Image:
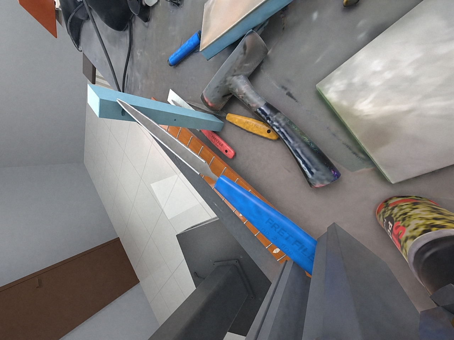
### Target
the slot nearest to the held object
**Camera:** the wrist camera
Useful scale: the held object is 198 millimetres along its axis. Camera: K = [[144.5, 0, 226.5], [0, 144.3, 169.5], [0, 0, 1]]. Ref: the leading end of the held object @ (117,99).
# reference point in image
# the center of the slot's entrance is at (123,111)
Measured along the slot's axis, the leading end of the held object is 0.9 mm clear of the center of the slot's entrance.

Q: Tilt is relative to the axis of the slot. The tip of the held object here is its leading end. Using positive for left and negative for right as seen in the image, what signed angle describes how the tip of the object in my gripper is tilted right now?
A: 7°
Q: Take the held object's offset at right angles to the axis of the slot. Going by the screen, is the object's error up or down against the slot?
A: The error is up on the screen.
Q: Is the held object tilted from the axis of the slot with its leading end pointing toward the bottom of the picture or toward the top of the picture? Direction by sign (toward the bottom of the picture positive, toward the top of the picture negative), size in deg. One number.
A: -5
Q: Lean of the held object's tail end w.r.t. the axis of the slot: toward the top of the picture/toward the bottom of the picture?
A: down
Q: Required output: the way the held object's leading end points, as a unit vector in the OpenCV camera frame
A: [-0.76, -0.59, 0.26]
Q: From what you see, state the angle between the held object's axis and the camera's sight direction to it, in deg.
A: 33°
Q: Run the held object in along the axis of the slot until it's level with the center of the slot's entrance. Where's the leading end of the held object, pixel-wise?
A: (116,99)
